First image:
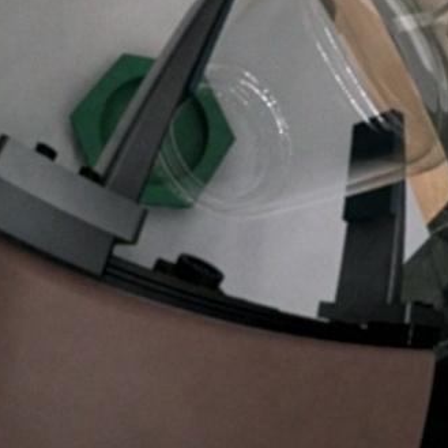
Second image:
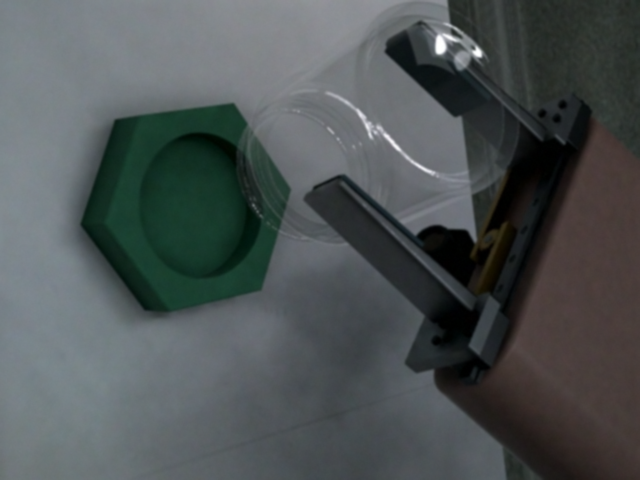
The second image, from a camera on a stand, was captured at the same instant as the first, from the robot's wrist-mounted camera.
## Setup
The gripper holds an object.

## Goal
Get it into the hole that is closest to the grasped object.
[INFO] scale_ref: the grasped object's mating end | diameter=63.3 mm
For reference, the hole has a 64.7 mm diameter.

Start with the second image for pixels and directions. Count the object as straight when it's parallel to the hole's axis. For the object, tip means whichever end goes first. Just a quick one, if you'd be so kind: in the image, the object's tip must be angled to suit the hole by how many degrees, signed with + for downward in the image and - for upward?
-14°
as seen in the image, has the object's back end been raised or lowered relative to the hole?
it's been raised.
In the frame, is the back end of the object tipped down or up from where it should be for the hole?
up
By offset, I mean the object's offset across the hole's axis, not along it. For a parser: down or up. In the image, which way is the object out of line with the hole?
up
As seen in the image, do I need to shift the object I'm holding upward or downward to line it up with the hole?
downward
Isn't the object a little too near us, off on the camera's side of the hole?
No
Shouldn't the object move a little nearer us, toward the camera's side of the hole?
Yes
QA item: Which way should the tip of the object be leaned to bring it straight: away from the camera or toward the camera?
The tip should be leaned 2° toward the camera.
